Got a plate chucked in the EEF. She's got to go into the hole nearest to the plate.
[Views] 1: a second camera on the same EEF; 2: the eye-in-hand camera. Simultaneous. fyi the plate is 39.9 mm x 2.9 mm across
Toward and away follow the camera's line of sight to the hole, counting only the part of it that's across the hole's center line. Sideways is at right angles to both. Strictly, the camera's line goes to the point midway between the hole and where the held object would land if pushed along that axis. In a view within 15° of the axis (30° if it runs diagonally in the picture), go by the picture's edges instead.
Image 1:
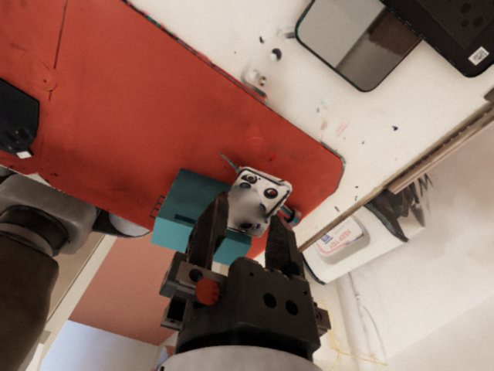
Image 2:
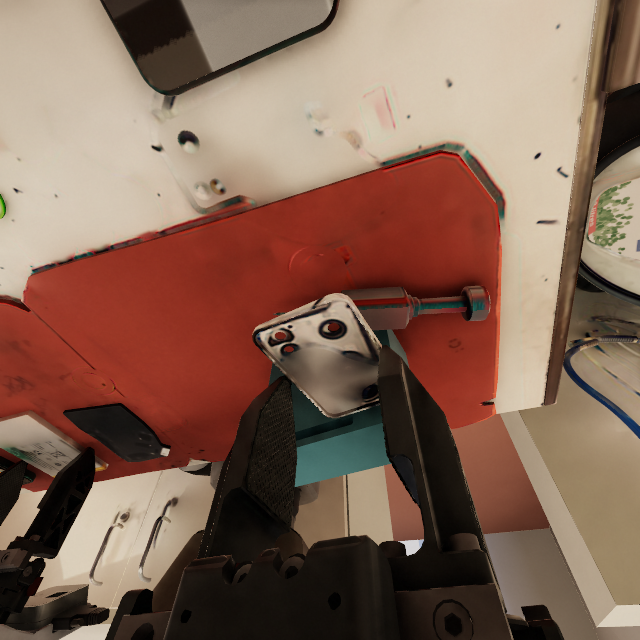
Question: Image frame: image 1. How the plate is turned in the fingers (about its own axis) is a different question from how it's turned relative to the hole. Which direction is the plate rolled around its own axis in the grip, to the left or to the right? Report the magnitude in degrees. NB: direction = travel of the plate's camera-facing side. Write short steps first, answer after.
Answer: Across its leading end, its midline runs from (216, 224) to (257, 237)
Square in the fingers, that would run from (216, 224) to (257, 237)
So it's rolled about 0°
Answer: 0°

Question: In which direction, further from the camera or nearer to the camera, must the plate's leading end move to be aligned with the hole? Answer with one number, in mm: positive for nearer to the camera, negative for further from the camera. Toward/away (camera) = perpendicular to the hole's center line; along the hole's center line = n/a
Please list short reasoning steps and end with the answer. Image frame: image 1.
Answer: Image 1: leading end at (237, 231), hole at (200, 223)
Image 2: leading end at (369, 406), hole at (313, 431)
Let g be the gap along the axis, d the offset away from image 1's camera, and s the offset to the right in image 1
s ≈ 29.1 mm
In image 1 it looks 4.9 mm out along the axis: 0.66 g + 0.75 d - 0.08 s = 4.9
In image 2 it looks -24.7 mm across the axis (down is positive): -0.78 d - 0.63 s = -24.7
Solving: g = 1.7 mm, d = 8.2 mm
Answer: +8.2

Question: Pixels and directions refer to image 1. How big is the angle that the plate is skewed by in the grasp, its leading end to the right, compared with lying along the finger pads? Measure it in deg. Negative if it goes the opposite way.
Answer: +6

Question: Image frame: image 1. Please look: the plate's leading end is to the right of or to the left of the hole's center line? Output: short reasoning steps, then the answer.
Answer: Leading end at (237, 231), hole at (200, 223)
Gap along the axis ≈ 1.7 mm
Pushed straight in, it lands at (236, 232)
Its miss has a component of 36.1 px to the right
Scale that way ≈ 1.24 px/mm
Offset = 36.1 / 1.24 = 29.1 mm
Answer: Right

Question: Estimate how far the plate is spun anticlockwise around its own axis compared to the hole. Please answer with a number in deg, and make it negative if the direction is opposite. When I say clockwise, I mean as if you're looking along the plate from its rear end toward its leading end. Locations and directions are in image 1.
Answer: +1

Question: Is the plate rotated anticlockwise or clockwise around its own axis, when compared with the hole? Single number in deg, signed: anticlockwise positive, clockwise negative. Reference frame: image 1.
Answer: +1

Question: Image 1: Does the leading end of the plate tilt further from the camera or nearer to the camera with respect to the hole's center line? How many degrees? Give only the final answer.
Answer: Further, 1°
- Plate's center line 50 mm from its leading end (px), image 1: (261, 188)
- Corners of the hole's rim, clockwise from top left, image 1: (175, 213), (225, 229), (225, 234), (173, 218)
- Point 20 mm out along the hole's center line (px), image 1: (207, 207)
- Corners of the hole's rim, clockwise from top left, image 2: (277, 437), (352, 414), (353, 423), (276, 446)
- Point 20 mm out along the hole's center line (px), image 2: (289, 408)
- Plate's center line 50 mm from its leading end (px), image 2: (312, 335)
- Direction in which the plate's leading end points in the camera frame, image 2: [0.49, 0.66, 0.57]
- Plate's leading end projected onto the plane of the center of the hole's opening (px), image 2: (370, 408)

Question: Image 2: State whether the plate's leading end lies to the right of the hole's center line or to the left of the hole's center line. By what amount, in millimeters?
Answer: Right, 26.5 mm

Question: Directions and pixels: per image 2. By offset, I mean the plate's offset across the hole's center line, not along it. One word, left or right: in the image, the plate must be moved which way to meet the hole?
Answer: left
